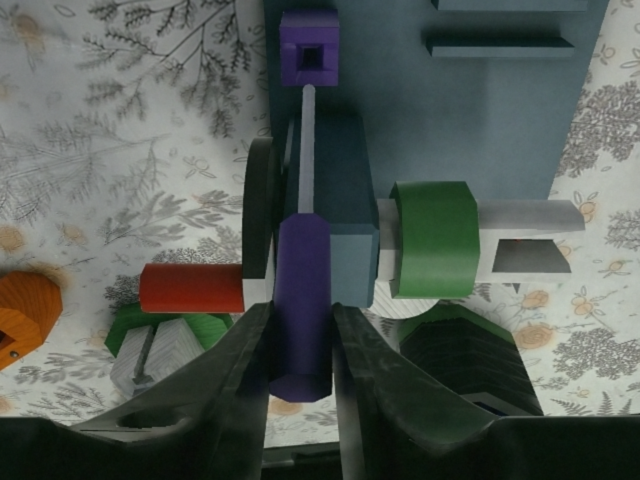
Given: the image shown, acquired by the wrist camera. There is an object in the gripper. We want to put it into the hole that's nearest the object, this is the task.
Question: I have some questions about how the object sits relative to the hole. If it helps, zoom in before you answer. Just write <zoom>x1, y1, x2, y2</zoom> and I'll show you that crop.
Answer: <zoom>250, 10, 370, 130</zoom>
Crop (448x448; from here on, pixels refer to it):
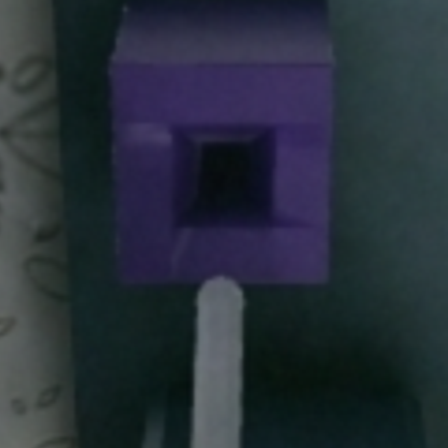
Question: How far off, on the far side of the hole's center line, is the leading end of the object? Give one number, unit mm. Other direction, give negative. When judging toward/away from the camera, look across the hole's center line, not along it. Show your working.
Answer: Leading end at (220, 289), hole at (222, 177)
Gap along the axis ≈ 14.4 mm
Pushed straight in, it lands at (223, 247)
Its miss has a component of 70.5 px farther from the camera
Scale that way ≈ 8.3 px/mm
Offset = 70.5 / 8.3 = 8.5 mm
Answer: 8.5
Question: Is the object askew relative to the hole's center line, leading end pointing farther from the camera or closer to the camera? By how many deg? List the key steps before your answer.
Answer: Leading end at (220, 289)
20 mm back along its center line: (217, 388)
If it were straight, that would be at (216, 354)
The difference has a component of 35.7 px farther from the camera
At about 8.8 px/mm, that's 35.7 / 8.8 = 4.1 mm
Its tail end leans asin(4.1 / 20) = 12° that way, so its leading end points closer to the camera
Answer: Closer, 12°
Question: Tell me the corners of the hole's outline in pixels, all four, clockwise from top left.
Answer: (174, 128), (269, 129), (269, 224), (176, 223)
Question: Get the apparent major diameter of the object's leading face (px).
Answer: 41 px
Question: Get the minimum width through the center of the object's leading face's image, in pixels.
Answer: 36 px
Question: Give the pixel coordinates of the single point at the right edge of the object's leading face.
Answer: (241, 290)
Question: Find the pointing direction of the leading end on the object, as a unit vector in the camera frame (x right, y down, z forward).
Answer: [0.00, -0.74, 0.67]
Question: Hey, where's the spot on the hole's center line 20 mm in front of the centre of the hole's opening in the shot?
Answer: (218, 231)
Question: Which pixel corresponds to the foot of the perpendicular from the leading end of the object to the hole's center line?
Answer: (219, 215)
